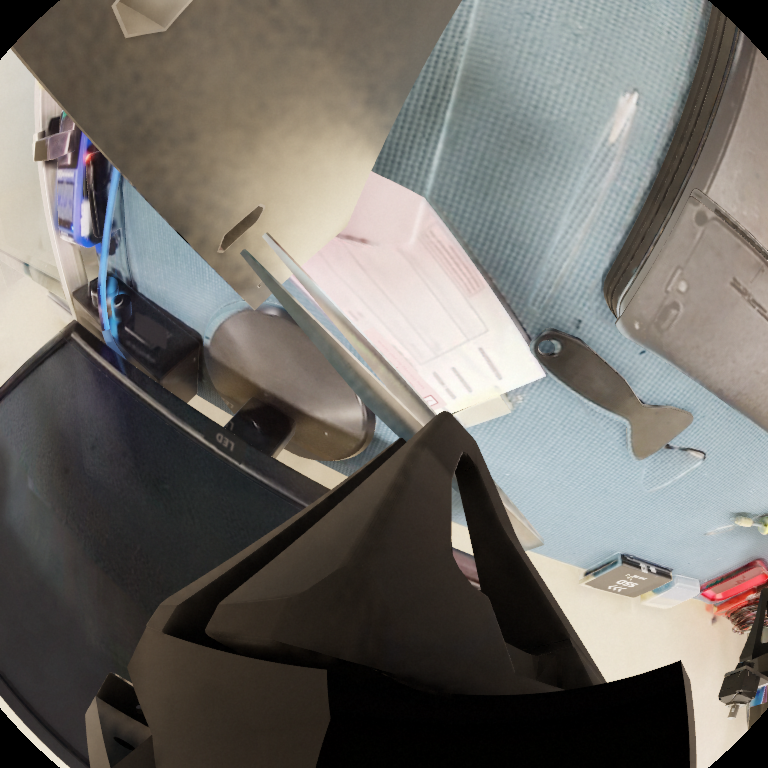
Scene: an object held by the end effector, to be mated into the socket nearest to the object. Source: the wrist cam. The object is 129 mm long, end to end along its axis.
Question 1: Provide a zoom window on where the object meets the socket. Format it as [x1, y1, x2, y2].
[180, 150, 360, 330]
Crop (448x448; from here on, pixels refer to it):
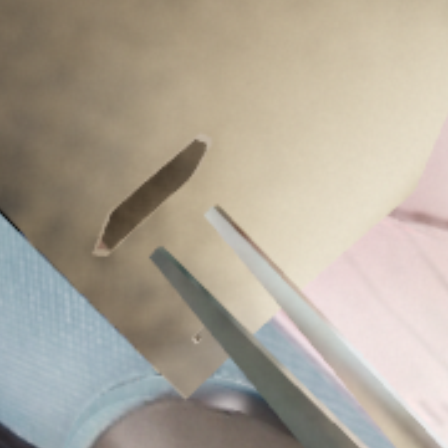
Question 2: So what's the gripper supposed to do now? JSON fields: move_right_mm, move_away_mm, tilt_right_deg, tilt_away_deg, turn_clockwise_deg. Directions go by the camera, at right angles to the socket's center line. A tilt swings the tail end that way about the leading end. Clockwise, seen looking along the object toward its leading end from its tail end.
{"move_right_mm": 0.2, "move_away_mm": -0.3, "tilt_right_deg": 2, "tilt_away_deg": 3, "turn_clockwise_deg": 0}
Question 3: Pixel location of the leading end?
x=182, y=229
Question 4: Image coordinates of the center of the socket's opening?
x=151, y=195
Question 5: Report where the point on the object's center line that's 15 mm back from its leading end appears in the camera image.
x=272, y=327
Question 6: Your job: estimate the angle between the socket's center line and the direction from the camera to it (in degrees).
69
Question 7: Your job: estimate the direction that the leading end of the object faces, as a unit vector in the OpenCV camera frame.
[-0.67, -0.72, -0.18]
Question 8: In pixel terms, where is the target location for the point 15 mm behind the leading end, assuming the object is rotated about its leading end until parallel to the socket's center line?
x=276, y=326
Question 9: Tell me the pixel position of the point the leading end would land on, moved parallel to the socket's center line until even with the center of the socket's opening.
x=150, y=197
